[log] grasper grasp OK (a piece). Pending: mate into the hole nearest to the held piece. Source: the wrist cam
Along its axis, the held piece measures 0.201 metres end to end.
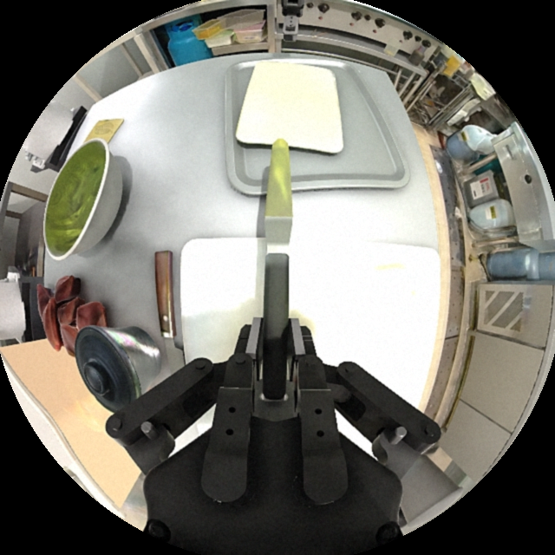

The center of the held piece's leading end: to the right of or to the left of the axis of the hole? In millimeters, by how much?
0 mm
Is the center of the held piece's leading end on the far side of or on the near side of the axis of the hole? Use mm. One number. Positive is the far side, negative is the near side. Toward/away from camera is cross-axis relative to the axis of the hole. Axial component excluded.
-4
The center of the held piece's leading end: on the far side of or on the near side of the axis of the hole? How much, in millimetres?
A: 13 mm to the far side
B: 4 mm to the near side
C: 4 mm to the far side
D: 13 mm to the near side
B
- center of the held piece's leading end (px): (273,397)
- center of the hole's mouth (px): (273,396)
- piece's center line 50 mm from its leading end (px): (275,334)
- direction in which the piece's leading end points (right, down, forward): [-0.02, 1.00, 0.01]
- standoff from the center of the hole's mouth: 2 mm
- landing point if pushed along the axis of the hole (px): (273,399)
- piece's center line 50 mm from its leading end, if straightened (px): (275,334)
